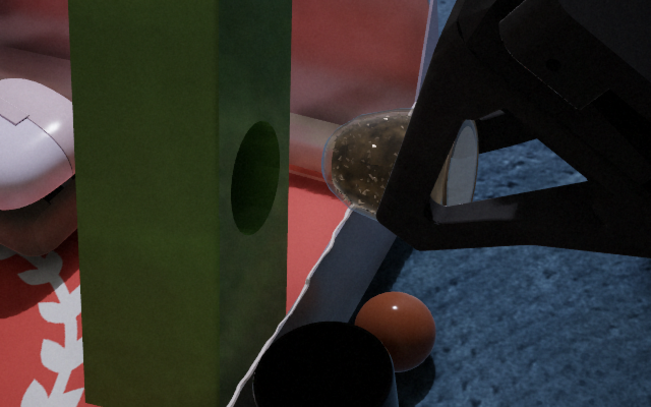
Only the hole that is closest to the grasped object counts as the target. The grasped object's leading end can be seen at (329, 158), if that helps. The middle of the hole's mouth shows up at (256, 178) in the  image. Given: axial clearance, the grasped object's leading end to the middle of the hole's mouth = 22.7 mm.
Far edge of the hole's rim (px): (278, 180)
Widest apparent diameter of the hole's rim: 115 px
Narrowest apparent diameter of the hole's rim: 46 px
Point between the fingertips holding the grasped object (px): (417, 184)
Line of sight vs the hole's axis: 66°
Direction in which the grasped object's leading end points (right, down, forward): [-0.93, -0.13, 0.35]
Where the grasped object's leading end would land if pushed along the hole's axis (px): (248, 147)
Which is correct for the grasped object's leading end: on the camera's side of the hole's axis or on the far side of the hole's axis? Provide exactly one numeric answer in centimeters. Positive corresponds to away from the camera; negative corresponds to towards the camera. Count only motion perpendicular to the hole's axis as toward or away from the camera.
-0.8
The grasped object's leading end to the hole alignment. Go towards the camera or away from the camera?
Away
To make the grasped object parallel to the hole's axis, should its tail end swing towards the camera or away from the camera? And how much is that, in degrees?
1° away
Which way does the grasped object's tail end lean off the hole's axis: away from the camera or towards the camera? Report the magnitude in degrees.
1° towards
